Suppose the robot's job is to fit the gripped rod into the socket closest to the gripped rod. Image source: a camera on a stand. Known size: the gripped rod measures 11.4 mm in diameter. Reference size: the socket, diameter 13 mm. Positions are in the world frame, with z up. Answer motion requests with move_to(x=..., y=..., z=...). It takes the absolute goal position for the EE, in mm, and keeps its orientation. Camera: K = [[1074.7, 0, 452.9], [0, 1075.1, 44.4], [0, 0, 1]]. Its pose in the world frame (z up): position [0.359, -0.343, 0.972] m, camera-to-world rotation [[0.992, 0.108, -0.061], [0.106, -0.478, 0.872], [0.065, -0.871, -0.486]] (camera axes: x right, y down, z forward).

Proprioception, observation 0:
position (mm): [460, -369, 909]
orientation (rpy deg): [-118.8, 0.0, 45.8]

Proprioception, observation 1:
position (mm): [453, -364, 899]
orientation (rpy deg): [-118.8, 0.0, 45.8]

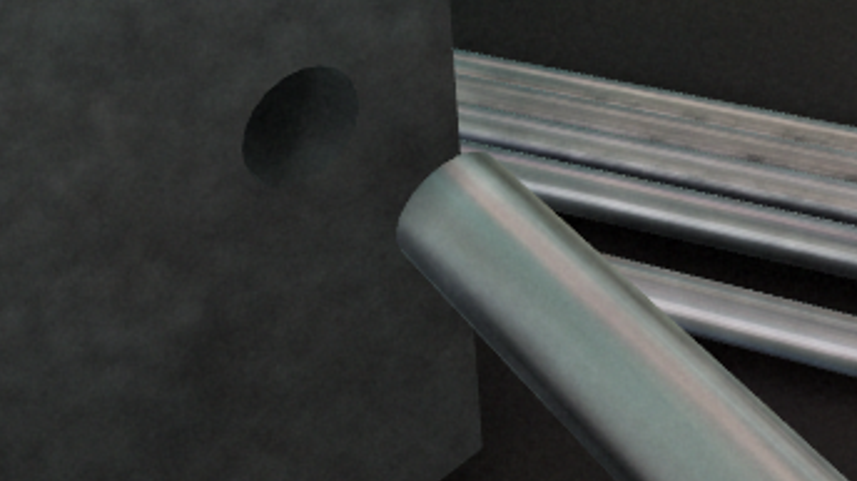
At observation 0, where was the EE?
[460, -369, 909]
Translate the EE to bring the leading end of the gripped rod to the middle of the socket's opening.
move_to(x=438, y=-355, z=899)
